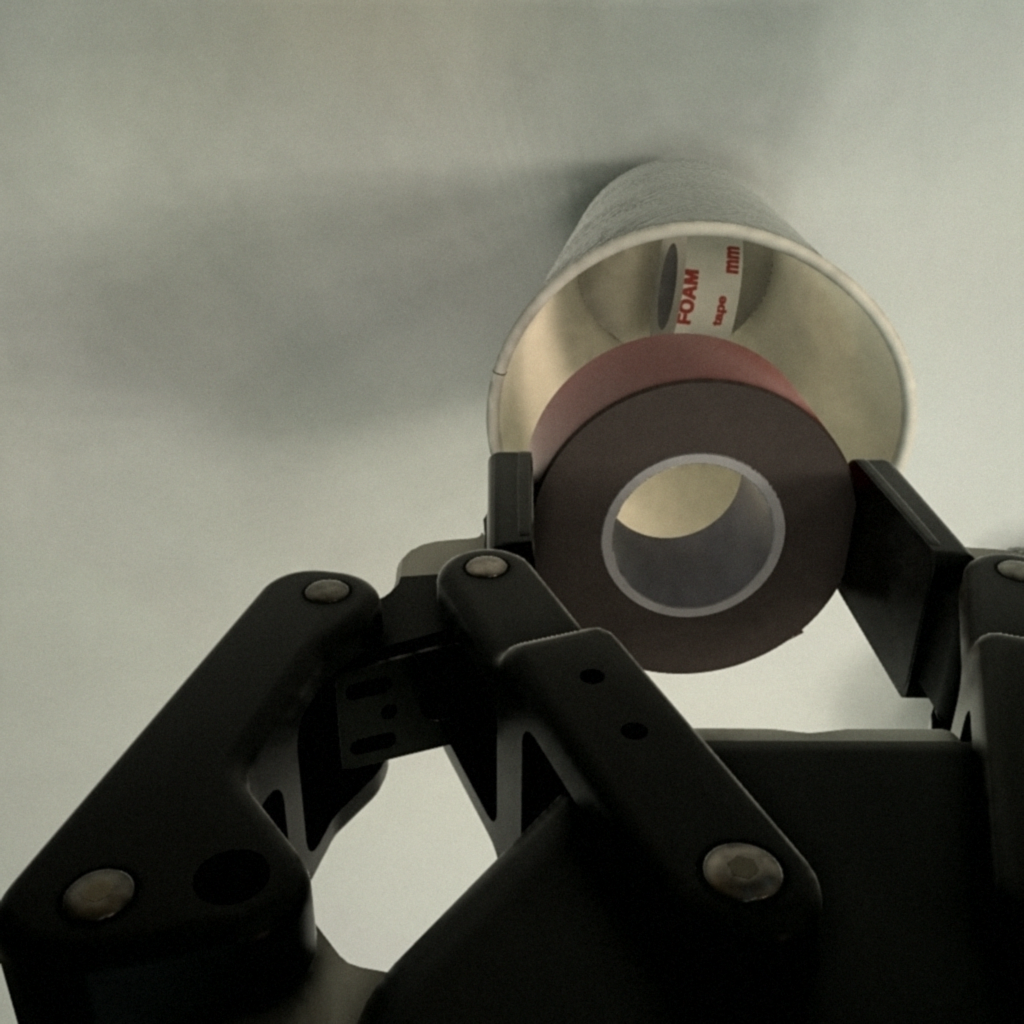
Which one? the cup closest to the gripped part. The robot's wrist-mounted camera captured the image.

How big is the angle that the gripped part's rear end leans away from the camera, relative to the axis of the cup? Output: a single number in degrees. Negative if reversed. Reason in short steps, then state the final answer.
If it were straight, the gripped part would be seen about 27° from end-on
It's seen about 25° from end-on
Its rear end leans 27 - 25 = 2° closer to the camera, so its leading end points farther from the camera
Final answer: -2

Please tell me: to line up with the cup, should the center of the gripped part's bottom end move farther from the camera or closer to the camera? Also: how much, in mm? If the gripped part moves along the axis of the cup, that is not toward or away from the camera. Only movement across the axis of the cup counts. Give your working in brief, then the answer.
Leading end at (671, 475), cup at (696, 431)
Gap along the axis ≈ 31.9 mm
Pushed straight in, it lands at (666, 406)
Its miss has a component of 28.6 px closer to the camera
Scale that way ≈ 4.4 px/mm
Offset = 28.6 / 4.4 = 6.5 mm
Final answer: Farther, 6.5 mm

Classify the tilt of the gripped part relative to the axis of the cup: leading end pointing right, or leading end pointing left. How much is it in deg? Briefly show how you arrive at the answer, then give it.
Leading end at (671, 475)
20 mm back along its center line: (689, 524)
If it were straight, that would be at (676, 530)
The difference has a component of 13.5 px right
At about 6.15 px/mm, that's 13.5 / 6.15 = 2.2 mm
Its rear end leans asin(2.2 / 20) = 6° that way, so its leading end points left
Final answer: Left, 6 deg

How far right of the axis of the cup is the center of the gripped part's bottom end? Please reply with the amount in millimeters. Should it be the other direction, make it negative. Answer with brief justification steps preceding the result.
Leading end at (671, 475), cup at (696, 431)
Gap along the axis ≈ 31.9 mm
Pushed straight in, it lands at (666, 406)
Its miss has a component of 26.9 px left
Scale that way ≈ 4.87 px/mm
Offset = 26.9 / 4.87 = 5.5 mm
Final answer: -5.5

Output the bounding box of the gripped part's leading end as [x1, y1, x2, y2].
[525, 333, 817, 600]

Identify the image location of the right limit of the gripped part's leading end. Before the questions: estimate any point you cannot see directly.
(819, 452)

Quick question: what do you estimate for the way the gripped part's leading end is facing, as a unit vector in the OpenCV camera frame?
[0.00, -0.43, 0.90]

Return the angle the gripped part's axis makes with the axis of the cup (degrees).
7 deg
